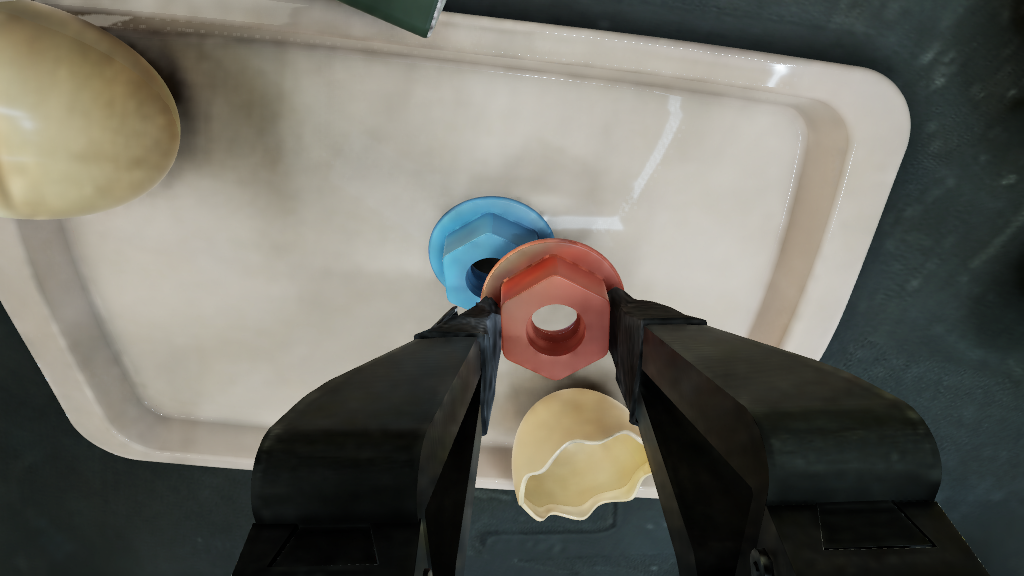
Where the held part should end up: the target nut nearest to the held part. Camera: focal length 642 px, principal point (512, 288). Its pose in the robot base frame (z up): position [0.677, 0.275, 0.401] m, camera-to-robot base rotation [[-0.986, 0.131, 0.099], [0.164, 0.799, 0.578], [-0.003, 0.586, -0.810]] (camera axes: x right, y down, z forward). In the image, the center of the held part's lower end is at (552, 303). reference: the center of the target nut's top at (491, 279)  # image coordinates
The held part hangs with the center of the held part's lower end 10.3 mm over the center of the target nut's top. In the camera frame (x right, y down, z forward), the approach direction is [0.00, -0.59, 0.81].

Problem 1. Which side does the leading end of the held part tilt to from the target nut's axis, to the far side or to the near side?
Far side

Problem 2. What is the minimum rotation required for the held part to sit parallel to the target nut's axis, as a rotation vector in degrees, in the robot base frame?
[-10, 2, 0]

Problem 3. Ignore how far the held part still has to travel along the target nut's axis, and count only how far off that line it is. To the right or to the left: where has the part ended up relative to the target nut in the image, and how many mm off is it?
To the right, 15.0 mm

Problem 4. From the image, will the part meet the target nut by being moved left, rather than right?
Yes

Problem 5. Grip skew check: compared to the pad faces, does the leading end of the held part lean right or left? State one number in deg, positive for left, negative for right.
0

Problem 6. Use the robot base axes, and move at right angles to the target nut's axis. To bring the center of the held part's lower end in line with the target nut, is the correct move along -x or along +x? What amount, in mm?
+x, 14.8 mm

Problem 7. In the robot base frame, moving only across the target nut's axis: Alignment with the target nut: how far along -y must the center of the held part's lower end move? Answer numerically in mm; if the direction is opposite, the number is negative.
2.1
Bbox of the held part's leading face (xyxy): [481, 236, 624, 364]
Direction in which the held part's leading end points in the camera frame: [0.00, -0.43, 0.90]
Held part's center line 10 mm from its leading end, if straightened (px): (554, 330)
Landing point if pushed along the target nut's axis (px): (550, 278)
